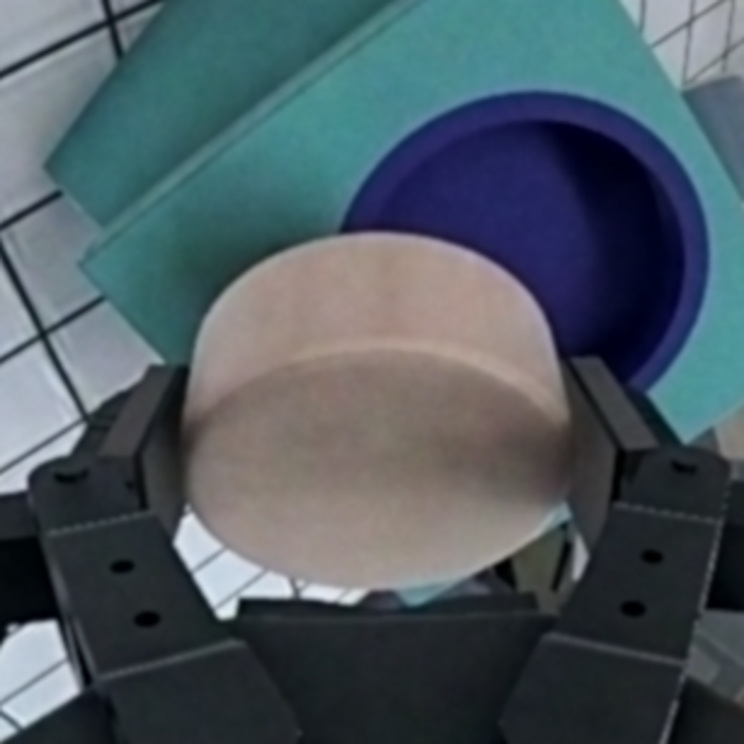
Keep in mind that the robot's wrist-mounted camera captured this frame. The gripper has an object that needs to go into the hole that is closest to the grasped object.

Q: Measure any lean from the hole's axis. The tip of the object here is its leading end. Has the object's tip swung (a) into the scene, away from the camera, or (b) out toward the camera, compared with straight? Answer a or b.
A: b
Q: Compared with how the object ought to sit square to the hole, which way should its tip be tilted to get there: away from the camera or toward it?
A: Away from the camera
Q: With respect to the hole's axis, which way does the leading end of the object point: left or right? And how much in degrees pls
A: Right, 4.5°
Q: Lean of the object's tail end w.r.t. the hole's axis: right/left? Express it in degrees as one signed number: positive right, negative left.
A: -4.5
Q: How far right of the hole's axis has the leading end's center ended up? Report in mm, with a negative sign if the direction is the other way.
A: -32.1
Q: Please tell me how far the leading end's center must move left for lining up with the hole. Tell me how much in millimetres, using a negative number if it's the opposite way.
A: -32.1
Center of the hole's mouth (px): (527, 285)
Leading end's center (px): (374, 376)
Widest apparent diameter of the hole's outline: 334 px
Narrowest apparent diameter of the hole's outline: 300 px
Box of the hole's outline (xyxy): [358, 119, 685, 427]
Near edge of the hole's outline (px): (490, 125)
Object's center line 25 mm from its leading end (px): (378, 488)
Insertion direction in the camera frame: [-0.01, -0.35, 0.94]
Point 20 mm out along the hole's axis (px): (548, 330)
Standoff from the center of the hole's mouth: 21.0 mm
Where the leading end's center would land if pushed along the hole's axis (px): (370, 324)
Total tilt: 16.0°
